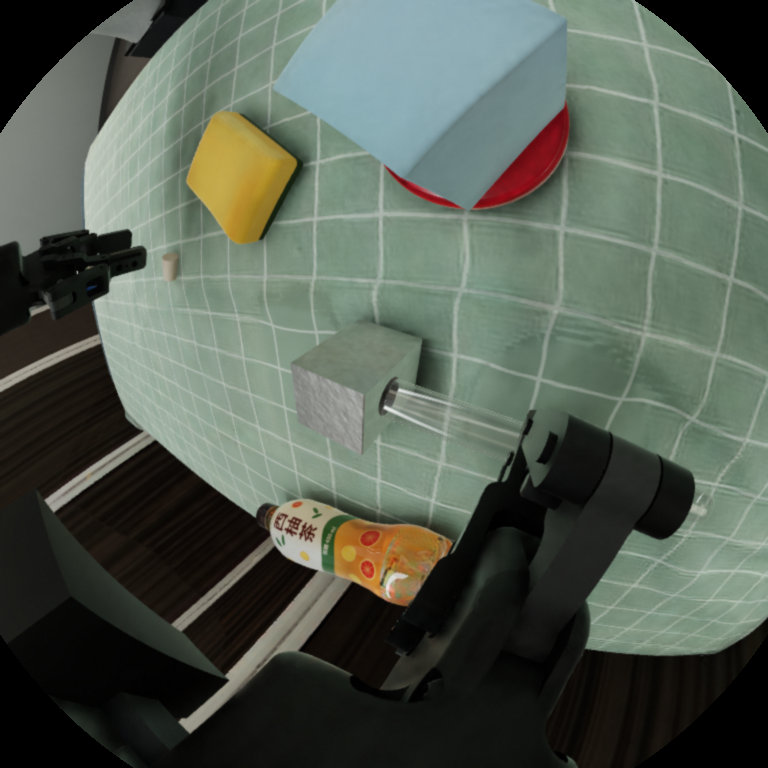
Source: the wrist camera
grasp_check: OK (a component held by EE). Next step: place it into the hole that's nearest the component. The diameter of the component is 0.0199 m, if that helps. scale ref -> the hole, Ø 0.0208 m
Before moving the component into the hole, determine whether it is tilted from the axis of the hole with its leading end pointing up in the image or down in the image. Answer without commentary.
Down
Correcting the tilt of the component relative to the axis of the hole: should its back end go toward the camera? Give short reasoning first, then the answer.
If it were straight, the component would be seen about 71° from end-on
It's seen about 76° from end-on
Its back end leans 76 - 71 = 5° away from the camera, so its leading end points toward the camera
Final answer: Yes
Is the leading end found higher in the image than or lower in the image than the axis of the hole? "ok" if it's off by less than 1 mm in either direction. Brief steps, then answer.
Leading end at [390, 398], hole at [389, 396]
Gap along the axis ≈ 2.0 mm
Pushed straight in, it lands at [387, 396]
Its miss has a component of 1.0 px down in the image
Scale that way ≈ 2.03 px/mm
Offset = 1.0 / 2.03 = 0.5 mm
Final answer: ok
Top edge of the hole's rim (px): [397, 377]
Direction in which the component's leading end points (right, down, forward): [-0.91, -0.32, 0.27]
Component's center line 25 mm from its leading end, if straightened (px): [437, 417]
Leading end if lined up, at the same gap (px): [392, 397]
